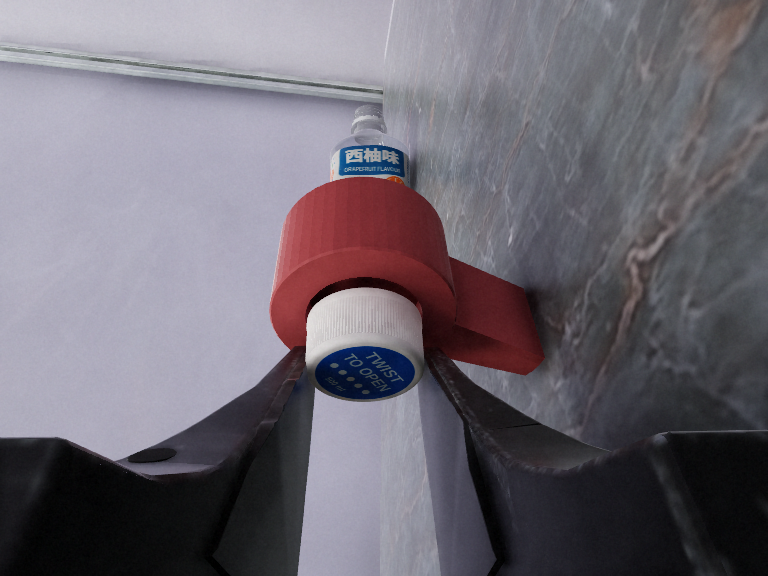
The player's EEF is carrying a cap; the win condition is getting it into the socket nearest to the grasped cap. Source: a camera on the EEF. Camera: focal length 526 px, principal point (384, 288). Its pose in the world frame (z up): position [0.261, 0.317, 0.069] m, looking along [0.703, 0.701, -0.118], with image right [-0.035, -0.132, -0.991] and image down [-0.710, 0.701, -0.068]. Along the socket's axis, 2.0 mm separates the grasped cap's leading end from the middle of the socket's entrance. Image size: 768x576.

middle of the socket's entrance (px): (364, 319)
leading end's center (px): (364, 324)
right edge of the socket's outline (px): (422, 318)
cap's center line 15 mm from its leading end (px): (365, 372)
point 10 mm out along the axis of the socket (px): (364, 348)
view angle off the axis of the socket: 49°
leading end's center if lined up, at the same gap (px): (364, 324)
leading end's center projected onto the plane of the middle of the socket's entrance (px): (364, 318)

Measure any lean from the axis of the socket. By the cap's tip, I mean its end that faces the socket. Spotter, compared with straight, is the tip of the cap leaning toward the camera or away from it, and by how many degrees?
Toward the camera, 4°

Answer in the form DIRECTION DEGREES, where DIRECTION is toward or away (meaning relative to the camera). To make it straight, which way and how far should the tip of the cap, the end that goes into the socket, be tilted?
away 4

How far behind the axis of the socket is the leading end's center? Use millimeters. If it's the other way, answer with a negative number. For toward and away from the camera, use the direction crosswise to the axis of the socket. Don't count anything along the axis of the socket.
0

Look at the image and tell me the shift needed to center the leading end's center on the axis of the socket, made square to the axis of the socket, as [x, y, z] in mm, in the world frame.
[0.0, 0.1, 0.1]

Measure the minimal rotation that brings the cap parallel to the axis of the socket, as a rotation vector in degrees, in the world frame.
[0, 0, 4]

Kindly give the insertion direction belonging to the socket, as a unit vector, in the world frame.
[1.00, 0.00, 0.00]

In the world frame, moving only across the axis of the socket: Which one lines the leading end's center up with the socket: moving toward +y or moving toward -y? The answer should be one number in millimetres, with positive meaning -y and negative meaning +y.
0

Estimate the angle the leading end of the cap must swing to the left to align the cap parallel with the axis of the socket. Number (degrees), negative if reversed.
0

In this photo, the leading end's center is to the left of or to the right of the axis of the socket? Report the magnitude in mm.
0 mm
